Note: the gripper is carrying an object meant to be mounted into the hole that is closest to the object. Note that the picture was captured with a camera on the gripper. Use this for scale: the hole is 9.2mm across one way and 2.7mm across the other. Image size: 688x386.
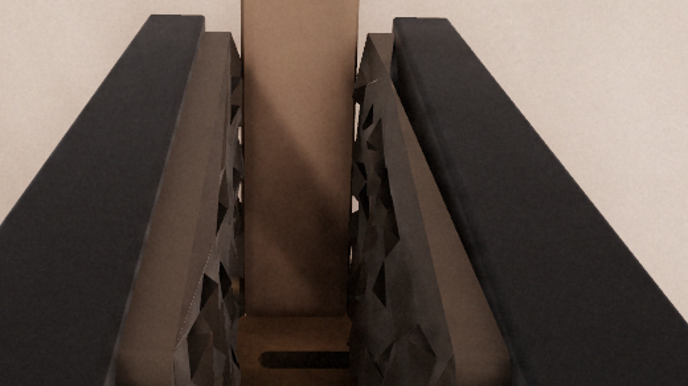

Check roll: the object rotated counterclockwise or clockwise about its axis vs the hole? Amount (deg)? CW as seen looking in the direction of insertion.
1° counterclockwise

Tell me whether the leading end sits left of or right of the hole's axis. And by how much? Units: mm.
1.8 mm left

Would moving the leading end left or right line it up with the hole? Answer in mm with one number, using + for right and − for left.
1.8

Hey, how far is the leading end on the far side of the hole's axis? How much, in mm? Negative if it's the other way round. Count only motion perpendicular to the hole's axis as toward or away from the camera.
2.0

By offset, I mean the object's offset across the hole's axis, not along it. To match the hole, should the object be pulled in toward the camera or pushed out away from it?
Pulled in

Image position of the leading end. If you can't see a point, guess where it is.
(294, 315)

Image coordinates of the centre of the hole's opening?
(316, 359)

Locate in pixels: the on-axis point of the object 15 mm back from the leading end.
(297, 135)

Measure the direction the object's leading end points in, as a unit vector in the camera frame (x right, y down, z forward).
[-0.02, 0.94, 0.35]

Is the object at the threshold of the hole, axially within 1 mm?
no

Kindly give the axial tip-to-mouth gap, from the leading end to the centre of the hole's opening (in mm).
2.8

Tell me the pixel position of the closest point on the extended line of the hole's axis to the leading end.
(317, 328)

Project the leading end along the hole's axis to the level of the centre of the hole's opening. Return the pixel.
(294, 346)
